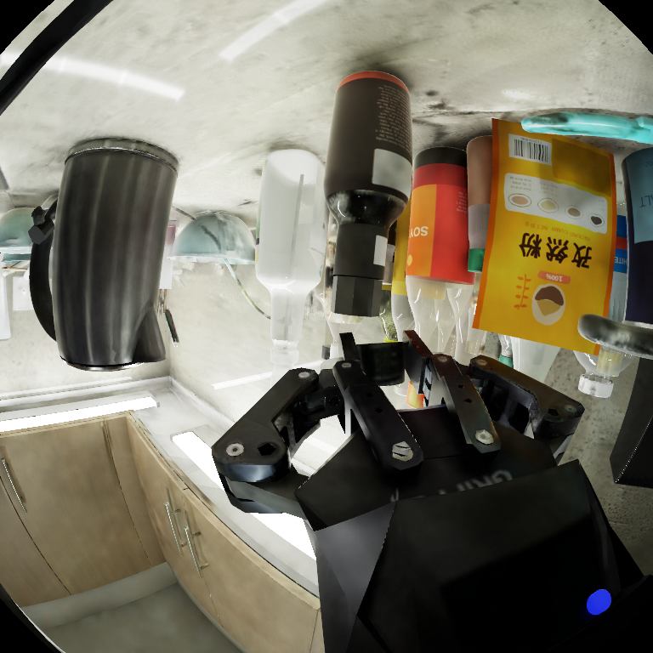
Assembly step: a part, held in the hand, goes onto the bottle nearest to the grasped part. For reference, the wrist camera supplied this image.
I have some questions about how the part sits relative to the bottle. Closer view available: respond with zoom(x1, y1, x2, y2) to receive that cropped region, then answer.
zoom(290, 270, 470, 450)
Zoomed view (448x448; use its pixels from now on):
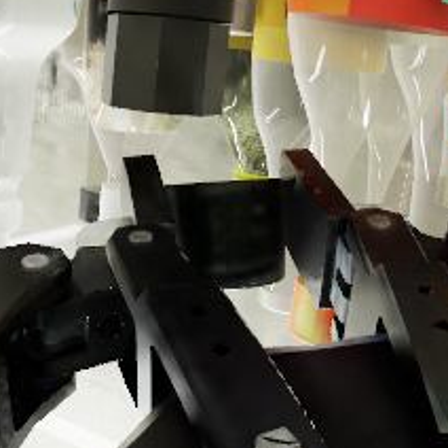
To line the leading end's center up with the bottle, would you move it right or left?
left
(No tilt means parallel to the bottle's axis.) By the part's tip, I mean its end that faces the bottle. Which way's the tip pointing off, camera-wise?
Away from the camera.
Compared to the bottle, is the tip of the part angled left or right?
Left.
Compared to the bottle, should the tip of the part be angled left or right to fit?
Right.
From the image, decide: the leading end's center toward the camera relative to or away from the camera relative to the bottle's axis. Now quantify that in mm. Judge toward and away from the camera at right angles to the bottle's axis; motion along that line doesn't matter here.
Hard to tell from this view: probably between 8 mm toward and 14 mm away. A closer look or another angle would help.
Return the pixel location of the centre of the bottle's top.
(160, 108)
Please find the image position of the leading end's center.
(213, 182)
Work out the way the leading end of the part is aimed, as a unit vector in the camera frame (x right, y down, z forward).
[-0.06, -1.00, 0.08]
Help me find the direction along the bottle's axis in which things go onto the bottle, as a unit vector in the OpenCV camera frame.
[0.08, -0.99, -0.14]
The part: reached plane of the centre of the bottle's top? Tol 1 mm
no
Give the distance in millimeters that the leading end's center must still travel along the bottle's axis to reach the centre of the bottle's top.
17 mm
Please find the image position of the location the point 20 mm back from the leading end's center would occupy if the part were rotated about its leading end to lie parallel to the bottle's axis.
(204, 261)
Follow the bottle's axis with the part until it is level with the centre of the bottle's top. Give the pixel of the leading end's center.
(221, 113)
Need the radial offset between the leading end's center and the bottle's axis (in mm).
15 mm
